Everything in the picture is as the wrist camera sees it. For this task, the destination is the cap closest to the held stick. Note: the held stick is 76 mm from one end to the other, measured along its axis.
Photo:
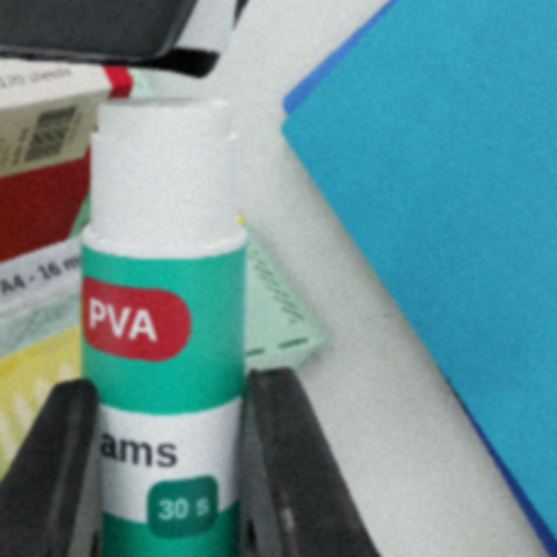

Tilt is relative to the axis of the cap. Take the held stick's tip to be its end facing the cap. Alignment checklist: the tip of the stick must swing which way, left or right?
right
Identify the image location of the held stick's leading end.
(165, 100)
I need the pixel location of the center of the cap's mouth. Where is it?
(147, 43)
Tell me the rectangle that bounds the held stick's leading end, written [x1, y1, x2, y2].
[97, 97, 231, 104]
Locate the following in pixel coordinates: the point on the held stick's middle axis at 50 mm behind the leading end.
(162, 523)
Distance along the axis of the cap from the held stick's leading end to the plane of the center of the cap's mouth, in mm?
6.5 mm
